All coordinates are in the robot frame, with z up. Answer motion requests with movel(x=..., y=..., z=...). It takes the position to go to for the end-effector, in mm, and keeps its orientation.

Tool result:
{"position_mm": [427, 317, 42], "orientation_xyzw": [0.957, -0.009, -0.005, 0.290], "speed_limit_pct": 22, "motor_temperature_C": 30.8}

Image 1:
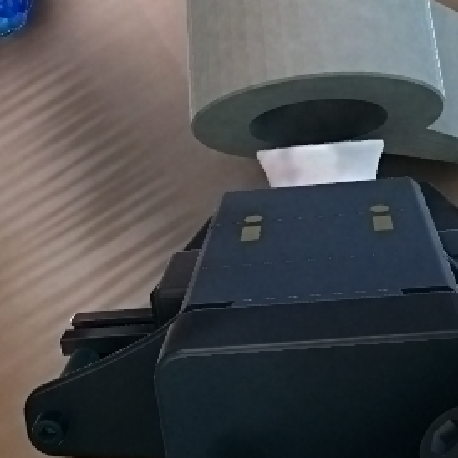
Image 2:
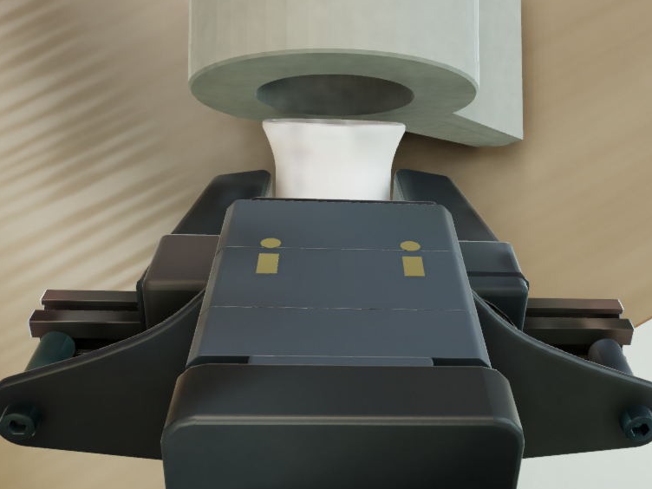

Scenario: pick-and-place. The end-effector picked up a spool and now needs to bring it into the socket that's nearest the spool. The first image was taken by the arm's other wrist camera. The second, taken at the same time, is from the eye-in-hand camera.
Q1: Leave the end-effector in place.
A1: movel(x=427, y=317, z=42)
